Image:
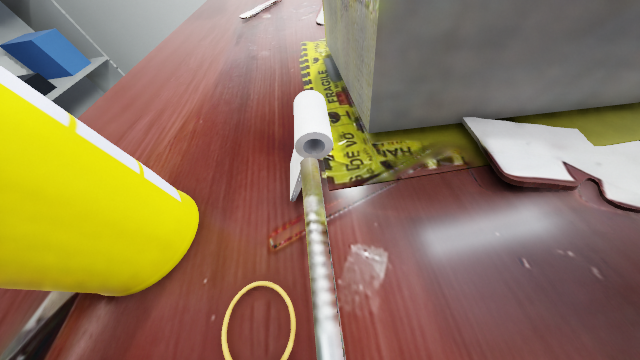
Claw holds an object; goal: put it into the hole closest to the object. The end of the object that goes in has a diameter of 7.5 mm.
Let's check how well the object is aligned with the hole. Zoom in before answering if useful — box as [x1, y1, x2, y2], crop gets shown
[240, 120, 370, 250]
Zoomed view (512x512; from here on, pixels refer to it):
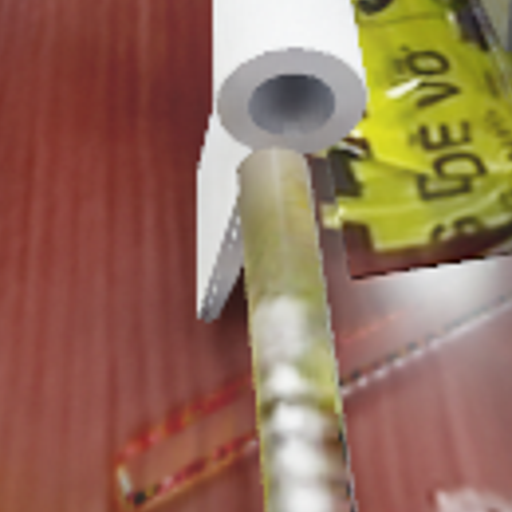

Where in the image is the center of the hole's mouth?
(292, 106)

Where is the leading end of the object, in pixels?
(272, 169)

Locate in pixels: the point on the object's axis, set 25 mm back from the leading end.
(301, 407)

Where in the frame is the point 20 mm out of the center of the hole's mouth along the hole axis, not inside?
(307, 256)

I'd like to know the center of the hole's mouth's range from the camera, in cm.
8.2 cm

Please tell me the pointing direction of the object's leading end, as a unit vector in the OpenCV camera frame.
[-0.13, -0.87, 0.47]

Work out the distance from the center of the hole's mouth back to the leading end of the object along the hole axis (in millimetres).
9.1 mm

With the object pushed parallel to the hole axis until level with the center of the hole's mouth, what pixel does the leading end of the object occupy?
(267, 105)

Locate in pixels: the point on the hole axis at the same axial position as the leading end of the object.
(298, 169)

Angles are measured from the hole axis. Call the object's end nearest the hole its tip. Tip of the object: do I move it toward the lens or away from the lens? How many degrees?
Away from the lens, 6°

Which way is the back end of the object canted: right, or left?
It's canted right.

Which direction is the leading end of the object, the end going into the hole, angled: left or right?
left

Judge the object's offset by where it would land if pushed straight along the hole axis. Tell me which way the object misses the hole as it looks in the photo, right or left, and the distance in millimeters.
Left, 2.7 millimeters
